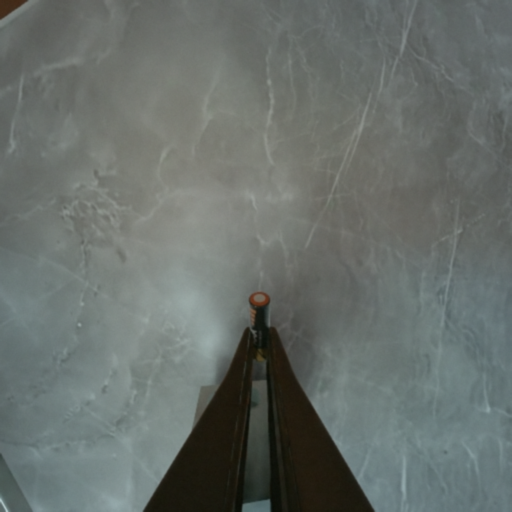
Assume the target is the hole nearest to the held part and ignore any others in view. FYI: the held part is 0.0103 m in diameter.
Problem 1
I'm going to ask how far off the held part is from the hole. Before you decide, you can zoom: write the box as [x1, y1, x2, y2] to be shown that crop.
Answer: [160, 290, 320, 450]
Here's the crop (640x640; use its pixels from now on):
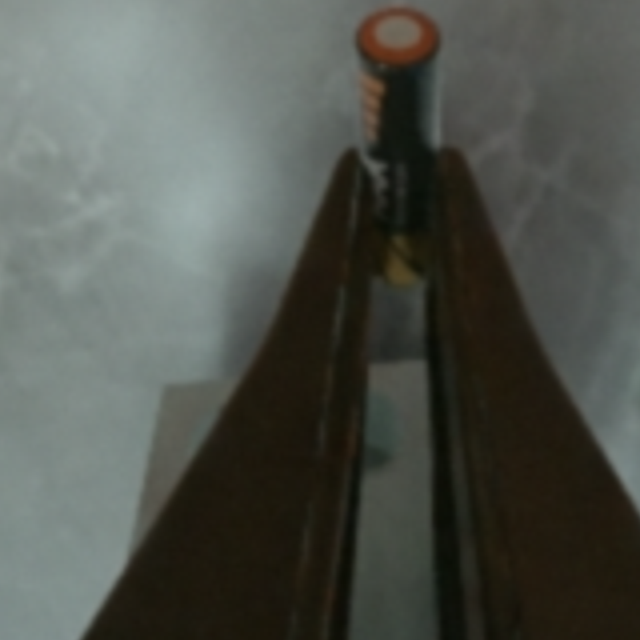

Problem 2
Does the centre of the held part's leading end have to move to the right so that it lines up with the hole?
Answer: no

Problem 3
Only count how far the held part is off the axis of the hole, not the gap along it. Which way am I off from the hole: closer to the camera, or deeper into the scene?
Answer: Deeper into the scene.

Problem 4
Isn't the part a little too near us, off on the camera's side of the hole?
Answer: No

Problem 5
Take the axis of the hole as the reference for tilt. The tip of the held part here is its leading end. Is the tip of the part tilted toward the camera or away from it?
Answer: away

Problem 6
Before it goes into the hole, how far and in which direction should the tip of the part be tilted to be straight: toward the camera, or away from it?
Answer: 11° toward the camera

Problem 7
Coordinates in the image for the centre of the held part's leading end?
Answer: x=399, y=259

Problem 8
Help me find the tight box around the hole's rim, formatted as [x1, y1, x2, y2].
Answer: [330, 389, 402, 470]

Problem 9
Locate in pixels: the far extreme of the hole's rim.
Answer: x=367, y=389

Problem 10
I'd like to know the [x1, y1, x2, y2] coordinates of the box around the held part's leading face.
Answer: [365, 227, 432, 295]

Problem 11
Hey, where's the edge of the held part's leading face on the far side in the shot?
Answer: x=398, y=227

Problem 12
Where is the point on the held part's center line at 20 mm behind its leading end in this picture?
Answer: x=398, y=170

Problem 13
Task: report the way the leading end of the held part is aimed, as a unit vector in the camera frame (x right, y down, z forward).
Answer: [0.01, 0.88, 0.47]

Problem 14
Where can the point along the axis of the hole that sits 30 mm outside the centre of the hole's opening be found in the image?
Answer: x=368, y=276

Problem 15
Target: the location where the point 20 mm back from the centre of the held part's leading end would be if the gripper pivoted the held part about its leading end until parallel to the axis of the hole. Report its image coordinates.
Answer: x=402, y=148

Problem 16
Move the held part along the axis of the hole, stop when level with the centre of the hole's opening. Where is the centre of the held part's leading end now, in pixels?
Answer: x=395, y=390

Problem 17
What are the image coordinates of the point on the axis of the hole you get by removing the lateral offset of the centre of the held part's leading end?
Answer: x=367, y=292
